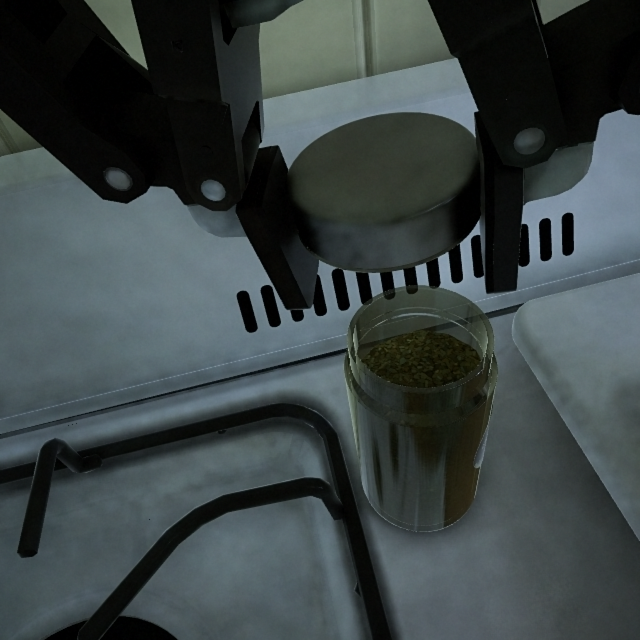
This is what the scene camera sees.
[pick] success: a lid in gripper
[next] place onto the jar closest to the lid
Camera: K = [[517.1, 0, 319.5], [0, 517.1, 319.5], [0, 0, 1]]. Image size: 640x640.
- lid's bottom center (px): (386, 209)
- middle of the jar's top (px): (419, 333)
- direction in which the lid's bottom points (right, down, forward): [0.23, 0.65, 0.73]
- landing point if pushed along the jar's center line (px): (390, 306)
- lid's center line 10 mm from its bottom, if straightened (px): (385, 173)

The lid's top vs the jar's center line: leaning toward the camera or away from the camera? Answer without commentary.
toward

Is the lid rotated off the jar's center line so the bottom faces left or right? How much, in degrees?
6 degrees right

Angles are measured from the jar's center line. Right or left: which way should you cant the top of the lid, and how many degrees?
Right, 6 degrees

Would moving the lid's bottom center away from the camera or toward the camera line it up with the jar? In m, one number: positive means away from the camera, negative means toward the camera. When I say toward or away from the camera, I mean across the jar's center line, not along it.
-0.011
